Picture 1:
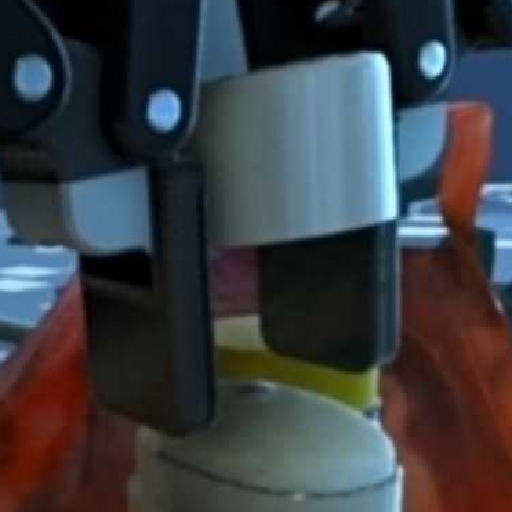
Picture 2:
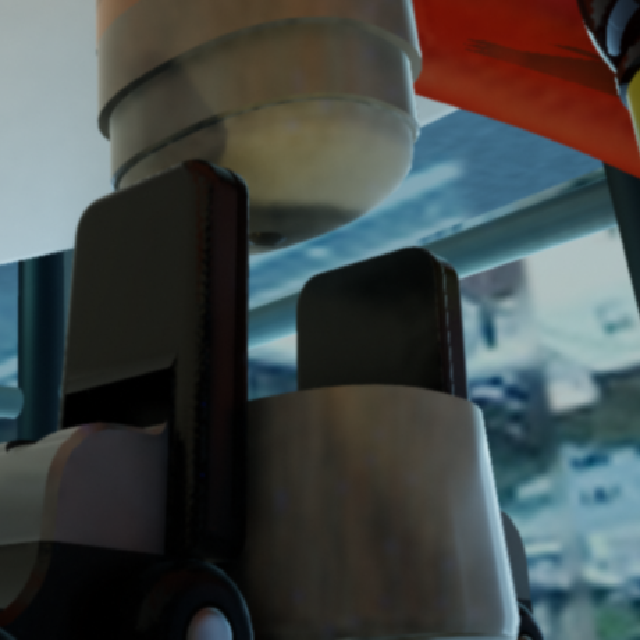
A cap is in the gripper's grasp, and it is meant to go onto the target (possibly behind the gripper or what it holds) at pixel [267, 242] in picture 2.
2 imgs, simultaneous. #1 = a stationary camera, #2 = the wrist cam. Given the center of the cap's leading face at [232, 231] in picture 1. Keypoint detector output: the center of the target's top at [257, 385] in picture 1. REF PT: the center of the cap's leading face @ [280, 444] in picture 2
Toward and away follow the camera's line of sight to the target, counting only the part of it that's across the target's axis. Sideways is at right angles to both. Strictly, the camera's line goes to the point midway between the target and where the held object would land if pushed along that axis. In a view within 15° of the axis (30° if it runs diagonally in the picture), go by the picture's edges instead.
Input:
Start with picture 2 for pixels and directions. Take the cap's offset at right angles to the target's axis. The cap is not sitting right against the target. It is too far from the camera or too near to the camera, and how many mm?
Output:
Too near to the camera, by 3.7 mm.
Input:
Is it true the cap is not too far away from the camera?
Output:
Yes
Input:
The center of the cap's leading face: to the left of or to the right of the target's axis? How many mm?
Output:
left, 0.6 mm
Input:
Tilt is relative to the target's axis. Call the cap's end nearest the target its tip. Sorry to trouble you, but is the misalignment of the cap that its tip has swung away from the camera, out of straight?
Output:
Yes
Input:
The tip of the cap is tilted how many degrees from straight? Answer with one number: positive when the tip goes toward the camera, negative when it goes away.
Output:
-5.3°
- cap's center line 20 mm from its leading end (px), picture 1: [219, 92]
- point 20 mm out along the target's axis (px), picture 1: [259, 255]
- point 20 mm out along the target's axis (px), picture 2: [283, 414]
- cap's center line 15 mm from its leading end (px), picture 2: [293, 597]
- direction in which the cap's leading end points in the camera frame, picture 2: [-0.06, -0.86, 0.51]
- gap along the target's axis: 23.8 mm
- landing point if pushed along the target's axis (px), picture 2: [261, 233]
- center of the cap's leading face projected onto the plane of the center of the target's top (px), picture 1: [231, 386]
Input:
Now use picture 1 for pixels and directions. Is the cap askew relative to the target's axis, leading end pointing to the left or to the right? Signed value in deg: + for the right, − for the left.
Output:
+5.3
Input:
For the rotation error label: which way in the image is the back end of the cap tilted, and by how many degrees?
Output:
Left, 5.3°
